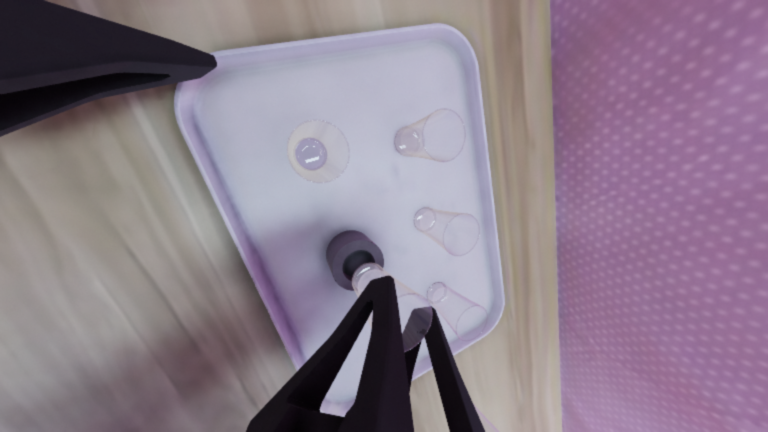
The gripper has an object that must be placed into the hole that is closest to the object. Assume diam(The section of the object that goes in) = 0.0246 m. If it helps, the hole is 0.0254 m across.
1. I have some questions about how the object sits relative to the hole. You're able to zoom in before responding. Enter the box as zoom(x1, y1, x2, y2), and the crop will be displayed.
zoom(320, 190, 460, 330)
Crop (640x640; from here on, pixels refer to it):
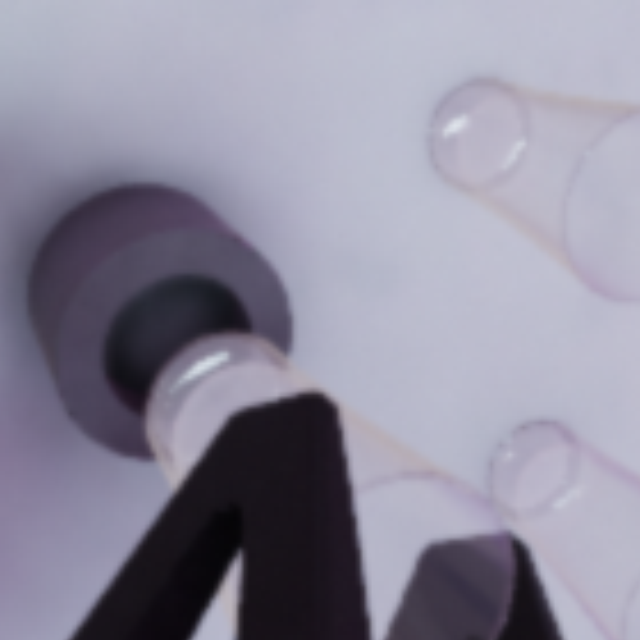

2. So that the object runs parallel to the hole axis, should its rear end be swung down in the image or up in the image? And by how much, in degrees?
0°

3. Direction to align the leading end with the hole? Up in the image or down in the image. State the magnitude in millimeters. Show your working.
Leading end at [217, 402], hole at [179, 348]
Gap along the axis ≈ 15.4 mm
Pushed straight in, it lands at [189, 361]
Its miss has a component of 15.1 px down in the image
Scale that way ≈ 5.63 px/mm
Offset = 15.1 / 5.63 = 2.7 mm
Answer: up, 2.7 mm

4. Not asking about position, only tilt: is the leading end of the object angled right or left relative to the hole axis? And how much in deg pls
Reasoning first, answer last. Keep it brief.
Leading end at [217, 402]
50 mm back along its center line: [369, 589]
If it were straight, that would be at [353, 594]
The difference has a component of 16.3 px right
At about 8.28 px/mm, that's 16.3 / 8.28 = 2.0 mm
Its rear end leans asin(2.0 / 50) = 2° that way, so its leading end points left
Answer: left, 2°

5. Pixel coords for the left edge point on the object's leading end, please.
[142, 417]

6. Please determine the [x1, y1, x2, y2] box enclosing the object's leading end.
[142, 328, 288, 474]

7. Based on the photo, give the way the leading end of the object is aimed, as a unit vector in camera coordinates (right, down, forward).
[-0.40, -0.20, 0.89]

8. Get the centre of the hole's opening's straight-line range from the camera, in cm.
19.0 cm
